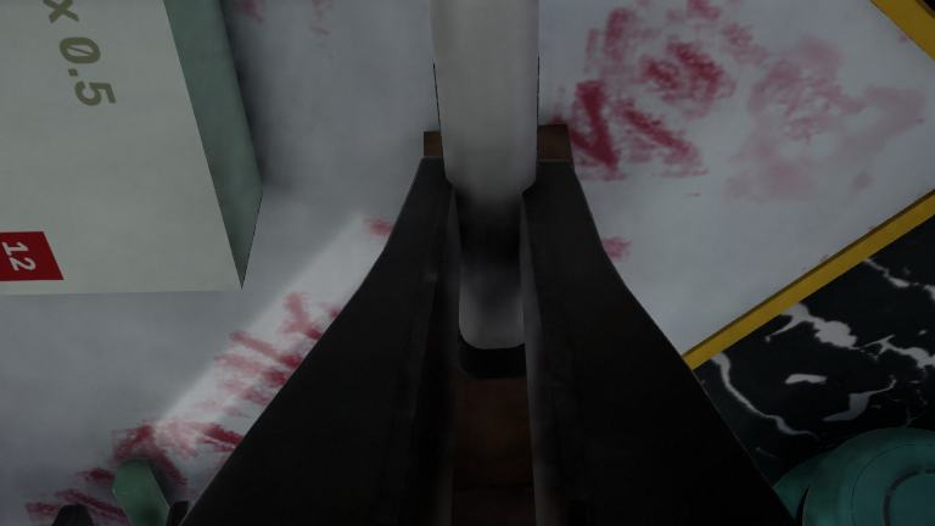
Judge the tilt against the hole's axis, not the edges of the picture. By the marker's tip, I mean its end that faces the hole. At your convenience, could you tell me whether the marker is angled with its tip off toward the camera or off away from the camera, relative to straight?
Away

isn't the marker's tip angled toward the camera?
no

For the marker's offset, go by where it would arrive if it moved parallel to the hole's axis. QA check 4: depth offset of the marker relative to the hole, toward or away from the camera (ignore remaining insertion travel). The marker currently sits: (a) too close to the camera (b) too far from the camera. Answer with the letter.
b

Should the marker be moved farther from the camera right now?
No
